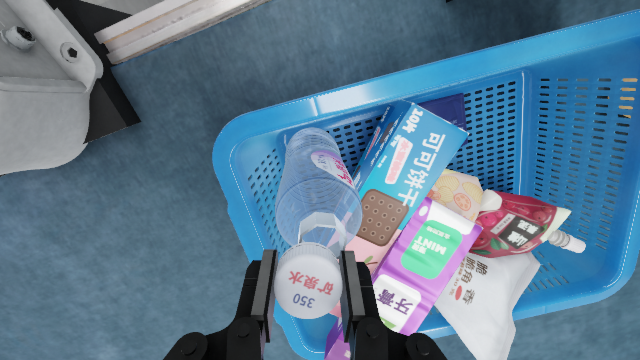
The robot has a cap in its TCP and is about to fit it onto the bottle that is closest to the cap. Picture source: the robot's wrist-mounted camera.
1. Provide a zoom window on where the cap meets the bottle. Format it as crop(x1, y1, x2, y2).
crop(250, 190, 390, 330)
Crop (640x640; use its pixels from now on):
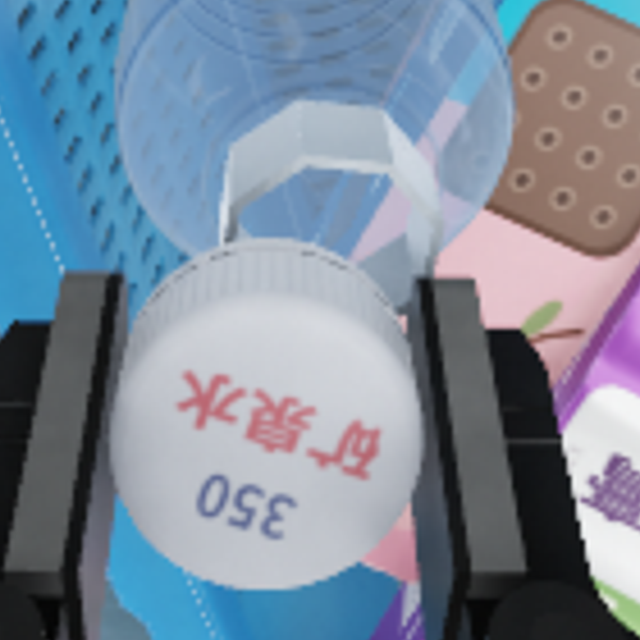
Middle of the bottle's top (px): [330, 253]
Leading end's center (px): [267, 375]
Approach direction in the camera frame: [-0.05, -0.38, 0.92]
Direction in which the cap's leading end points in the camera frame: [-0.04, -0.12, 0.99]
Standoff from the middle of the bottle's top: 8.7 mm
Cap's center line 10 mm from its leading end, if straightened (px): [269, 438]
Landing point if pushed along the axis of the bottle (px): [266, 326]
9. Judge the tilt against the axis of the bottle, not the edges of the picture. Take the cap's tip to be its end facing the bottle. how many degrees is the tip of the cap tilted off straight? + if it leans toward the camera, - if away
-15°
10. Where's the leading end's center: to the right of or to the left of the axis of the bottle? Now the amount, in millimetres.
8.3 mm left
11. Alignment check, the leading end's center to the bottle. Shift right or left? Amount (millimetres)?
8.3 mm right
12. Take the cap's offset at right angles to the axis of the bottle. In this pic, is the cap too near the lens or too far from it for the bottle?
Too far
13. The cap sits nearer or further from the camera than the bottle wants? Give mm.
Further, 9.9 mm.
